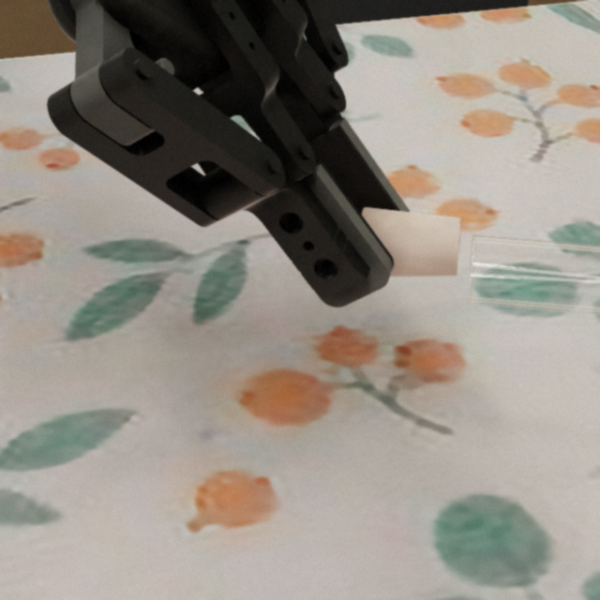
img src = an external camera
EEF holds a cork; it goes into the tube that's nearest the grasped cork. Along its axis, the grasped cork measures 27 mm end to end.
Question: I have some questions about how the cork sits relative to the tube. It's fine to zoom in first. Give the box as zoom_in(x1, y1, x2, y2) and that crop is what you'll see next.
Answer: zoom_in(330, 140, 540, 350)
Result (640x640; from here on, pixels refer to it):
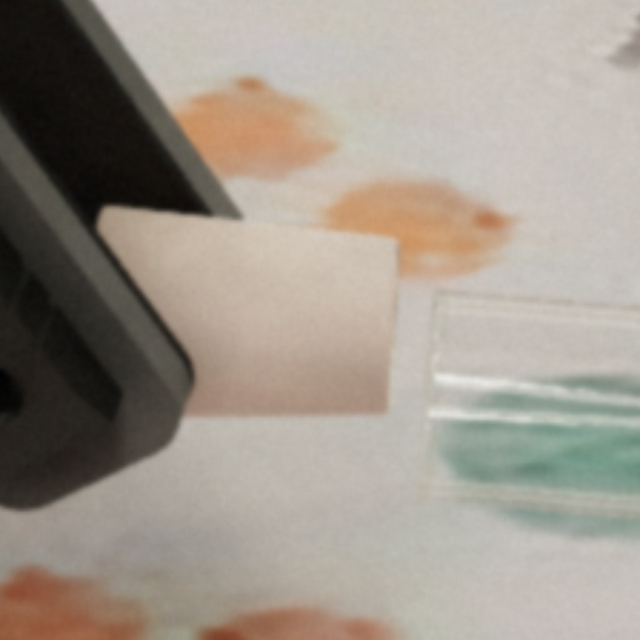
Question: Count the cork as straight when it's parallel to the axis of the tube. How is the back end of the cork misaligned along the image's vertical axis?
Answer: Tilted down
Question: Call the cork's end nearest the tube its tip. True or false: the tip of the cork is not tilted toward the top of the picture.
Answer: False
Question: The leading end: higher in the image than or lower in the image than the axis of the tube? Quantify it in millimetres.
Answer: higher, 6 mm
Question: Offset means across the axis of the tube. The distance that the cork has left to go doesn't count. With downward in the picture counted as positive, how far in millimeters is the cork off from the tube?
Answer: -6 mm
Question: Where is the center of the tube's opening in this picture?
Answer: [425, 394]
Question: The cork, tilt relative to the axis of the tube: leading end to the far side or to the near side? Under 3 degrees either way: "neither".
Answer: neither
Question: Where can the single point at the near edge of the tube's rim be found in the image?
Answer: [426, 395]
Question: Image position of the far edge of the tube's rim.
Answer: [424, 394]
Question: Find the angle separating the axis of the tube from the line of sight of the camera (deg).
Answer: 89 degrees
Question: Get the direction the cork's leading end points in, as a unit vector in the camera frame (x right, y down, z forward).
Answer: [0.99, 0.05, -0.11]
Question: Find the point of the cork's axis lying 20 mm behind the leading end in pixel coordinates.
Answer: [173, 315]
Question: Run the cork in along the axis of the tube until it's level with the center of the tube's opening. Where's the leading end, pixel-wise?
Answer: [432, 329]
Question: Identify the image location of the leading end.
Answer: [395, 326]
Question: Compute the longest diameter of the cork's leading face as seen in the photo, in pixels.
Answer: 179 px
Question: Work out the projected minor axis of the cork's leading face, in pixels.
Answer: 4 px
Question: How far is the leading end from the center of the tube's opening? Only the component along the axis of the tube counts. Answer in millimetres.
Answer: 3 mm
